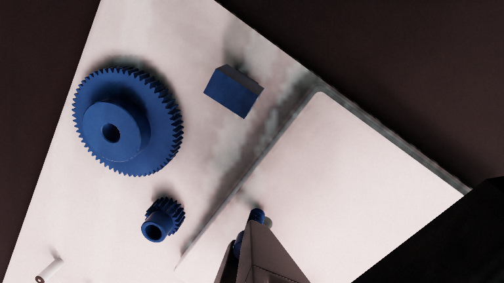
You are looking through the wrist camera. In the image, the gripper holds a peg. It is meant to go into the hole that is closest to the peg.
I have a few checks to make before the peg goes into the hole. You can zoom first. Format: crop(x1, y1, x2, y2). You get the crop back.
crop(220, 160, 320, 260)
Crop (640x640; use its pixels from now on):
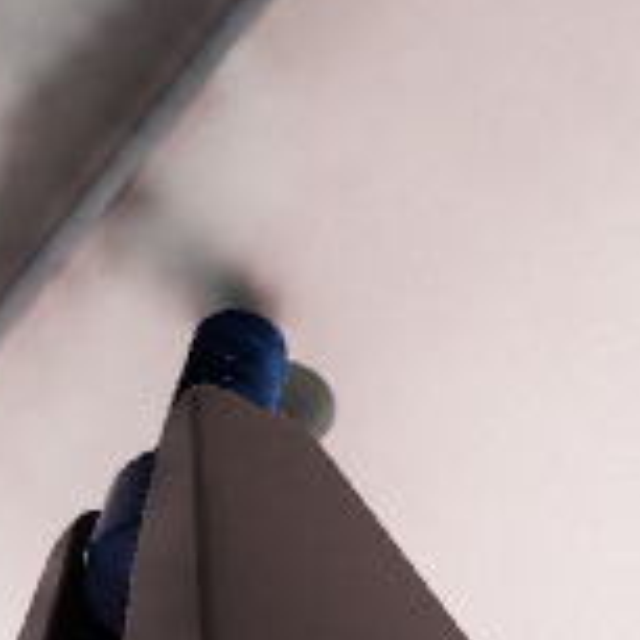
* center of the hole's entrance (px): (282, 404)
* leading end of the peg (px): (240, 347)
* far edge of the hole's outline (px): (271, 444)
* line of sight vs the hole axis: 39°
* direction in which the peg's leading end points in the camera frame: [0.19, -0.37, 0.91]
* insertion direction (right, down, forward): [0.20, -0.37, 0.91]
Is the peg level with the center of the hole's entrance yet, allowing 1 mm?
no
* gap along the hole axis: 3 mm
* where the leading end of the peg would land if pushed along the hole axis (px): (246, 327)
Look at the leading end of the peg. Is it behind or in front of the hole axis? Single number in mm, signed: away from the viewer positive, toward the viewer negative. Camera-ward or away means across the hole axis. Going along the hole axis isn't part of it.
-7
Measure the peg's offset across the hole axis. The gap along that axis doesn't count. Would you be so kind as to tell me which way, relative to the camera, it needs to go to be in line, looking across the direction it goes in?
Away from the camera
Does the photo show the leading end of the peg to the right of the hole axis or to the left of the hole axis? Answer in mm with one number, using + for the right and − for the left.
-5
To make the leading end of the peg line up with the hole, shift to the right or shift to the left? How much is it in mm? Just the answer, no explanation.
5 mm right
